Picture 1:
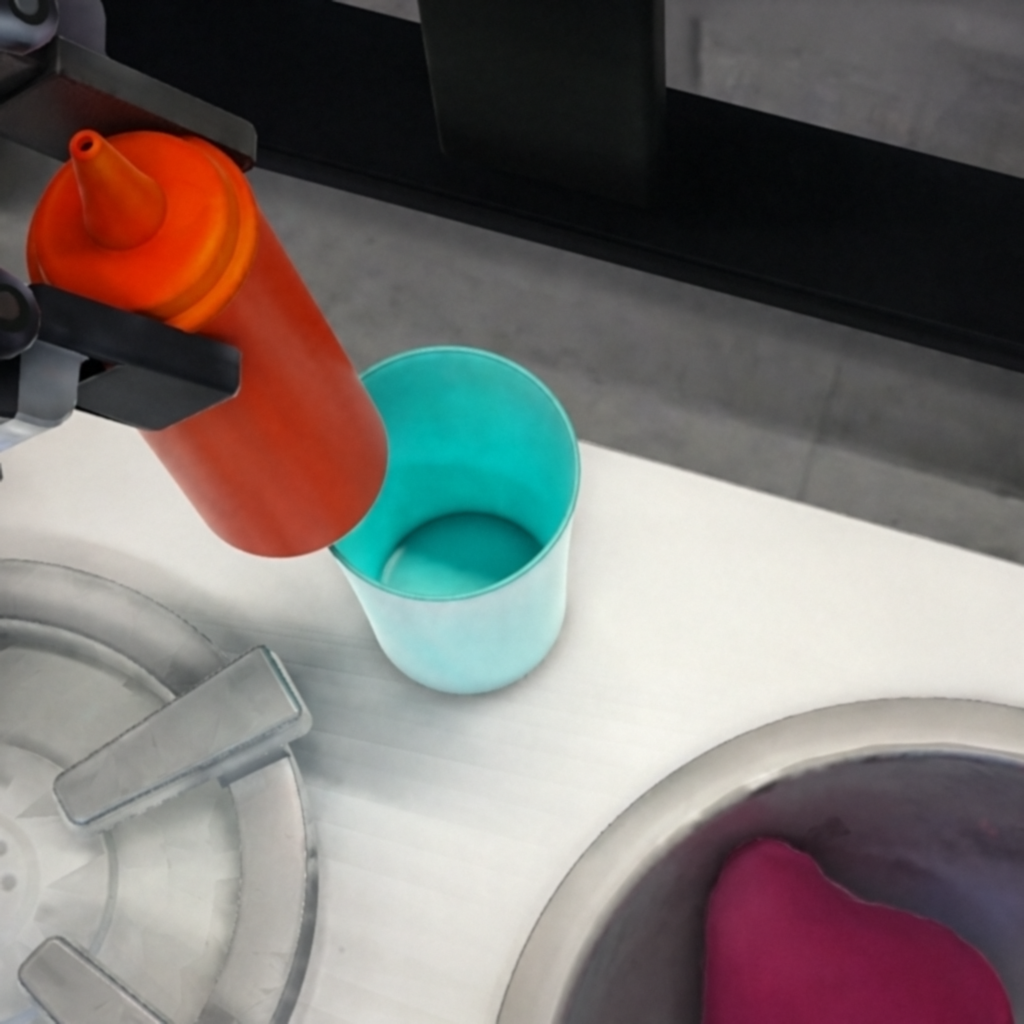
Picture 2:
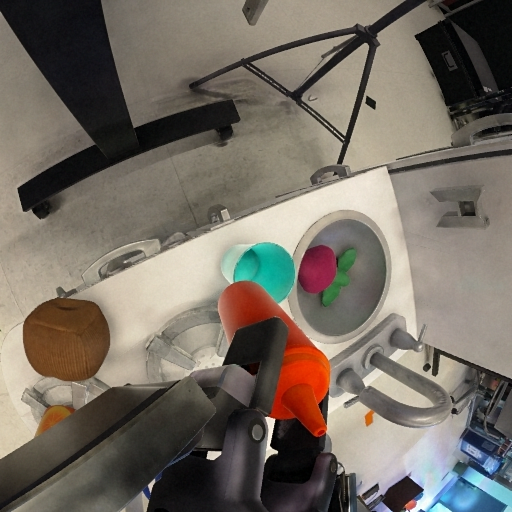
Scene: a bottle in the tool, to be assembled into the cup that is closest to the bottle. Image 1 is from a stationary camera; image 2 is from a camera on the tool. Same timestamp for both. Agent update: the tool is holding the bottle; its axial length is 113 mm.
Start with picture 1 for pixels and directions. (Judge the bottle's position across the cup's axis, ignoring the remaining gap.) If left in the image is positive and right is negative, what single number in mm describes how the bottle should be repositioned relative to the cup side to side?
-25 mm
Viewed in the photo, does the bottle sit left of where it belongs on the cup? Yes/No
Yes
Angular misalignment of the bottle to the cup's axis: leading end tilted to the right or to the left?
Right
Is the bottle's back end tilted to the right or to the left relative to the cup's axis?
Left
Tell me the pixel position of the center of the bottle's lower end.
(289, 464)
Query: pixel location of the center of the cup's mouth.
(442, 470)
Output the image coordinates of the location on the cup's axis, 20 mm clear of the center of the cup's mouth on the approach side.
(433, 424)
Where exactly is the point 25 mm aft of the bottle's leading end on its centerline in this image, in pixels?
(252, 406)
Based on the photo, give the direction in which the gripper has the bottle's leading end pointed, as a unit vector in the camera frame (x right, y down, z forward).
[0.17, 0.36, 0.92]
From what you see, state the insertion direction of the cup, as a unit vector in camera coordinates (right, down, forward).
[0.05, 0.37, 0.93]
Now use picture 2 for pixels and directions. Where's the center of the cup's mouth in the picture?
(266, 276)
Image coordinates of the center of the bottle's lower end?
(243, 304)
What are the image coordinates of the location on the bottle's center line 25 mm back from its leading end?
(252, 320)
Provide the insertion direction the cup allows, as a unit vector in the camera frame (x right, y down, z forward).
[-0.34, -0.09, 0.94]
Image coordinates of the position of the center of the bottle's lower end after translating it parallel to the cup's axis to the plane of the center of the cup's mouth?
(240, 302)
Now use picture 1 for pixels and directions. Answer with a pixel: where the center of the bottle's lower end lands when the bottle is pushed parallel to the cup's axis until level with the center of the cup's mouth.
(294, 479)
